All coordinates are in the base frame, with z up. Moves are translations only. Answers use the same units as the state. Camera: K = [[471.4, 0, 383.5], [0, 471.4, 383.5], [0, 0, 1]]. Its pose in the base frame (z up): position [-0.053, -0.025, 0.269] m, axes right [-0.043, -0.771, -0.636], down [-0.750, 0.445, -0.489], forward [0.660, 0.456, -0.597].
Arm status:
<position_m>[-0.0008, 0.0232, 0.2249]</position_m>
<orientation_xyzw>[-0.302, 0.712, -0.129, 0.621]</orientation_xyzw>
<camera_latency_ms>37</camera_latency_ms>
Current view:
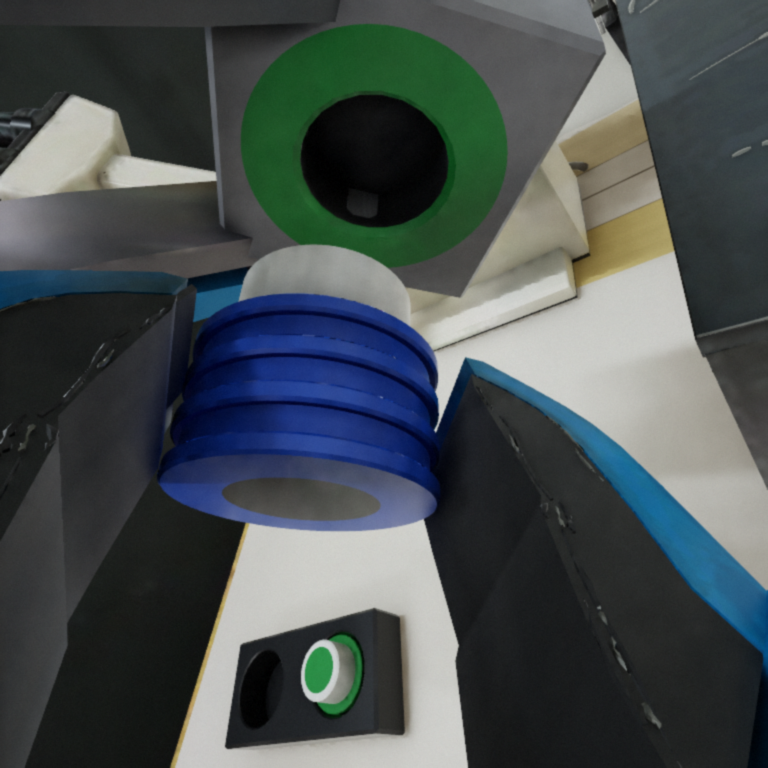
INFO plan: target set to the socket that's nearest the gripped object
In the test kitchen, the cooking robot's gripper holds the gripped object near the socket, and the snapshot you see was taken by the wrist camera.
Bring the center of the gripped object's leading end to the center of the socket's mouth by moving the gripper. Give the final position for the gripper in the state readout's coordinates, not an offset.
[0.0313, 0.0092, 0.2264]
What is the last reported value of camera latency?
37 ms
